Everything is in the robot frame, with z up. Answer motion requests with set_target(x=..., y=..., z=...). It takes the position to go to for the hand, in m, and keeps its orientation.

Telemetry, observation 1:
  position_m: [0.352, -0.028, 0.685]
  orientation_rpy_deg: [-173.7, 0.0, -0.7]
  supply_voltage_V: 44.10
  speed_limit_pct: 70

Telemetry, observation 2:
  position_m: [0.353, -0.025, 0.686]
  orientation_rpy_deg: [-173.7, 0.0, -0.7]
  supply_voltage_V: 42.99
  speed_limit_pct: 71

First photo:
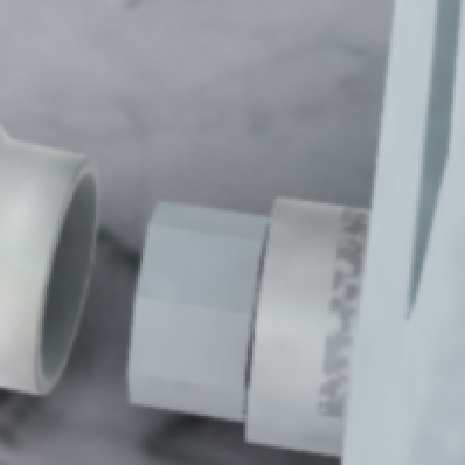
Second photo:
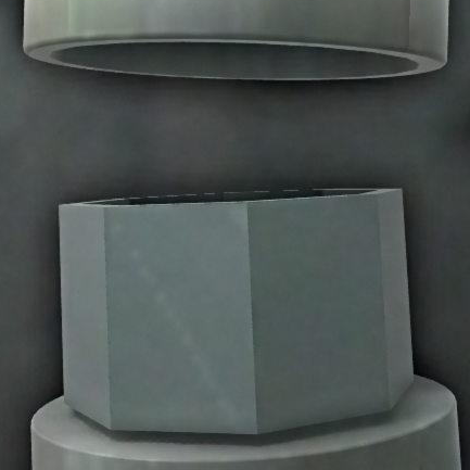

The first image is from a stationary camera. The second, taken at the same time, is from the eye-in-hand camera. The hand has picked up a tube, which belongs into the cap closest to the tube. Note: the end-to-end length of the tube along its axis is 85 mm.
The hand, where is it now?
[0.353, -0.025, 0.686]
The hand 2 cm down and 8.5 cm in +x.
set_target(x=0.438, y=-0.025, z=0.666)
